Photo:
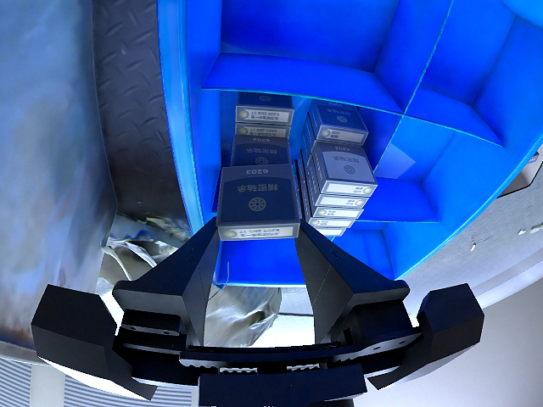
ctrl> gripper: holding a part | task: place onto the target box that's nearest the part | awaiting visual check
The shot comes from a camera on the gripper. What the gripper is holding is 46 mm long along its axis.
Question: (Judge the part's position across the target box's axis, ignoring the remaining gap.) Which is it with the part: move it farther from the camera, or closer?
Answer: Move it farther from the camera, 2.1 mm.
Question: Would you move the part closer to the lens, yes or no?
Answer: No
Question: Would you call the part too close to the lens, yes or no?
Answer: Yes
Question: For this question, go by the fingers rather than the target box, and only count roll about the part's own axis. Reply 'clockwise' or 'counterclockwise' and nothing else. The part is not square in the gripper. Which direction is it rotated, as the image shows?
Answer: counterclockwise
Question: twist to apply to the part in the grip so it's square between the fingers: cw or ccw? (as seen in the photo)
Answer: cw
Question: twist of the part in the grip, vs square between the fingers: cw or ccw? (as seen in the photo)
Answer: ccw
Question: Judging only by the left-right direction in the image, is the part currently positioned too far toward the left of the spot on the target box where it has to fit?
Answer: Yes
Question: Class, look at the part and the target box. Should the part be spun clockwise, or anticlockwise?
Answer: clockwise
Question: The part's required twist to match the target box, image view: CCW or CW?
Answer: CW
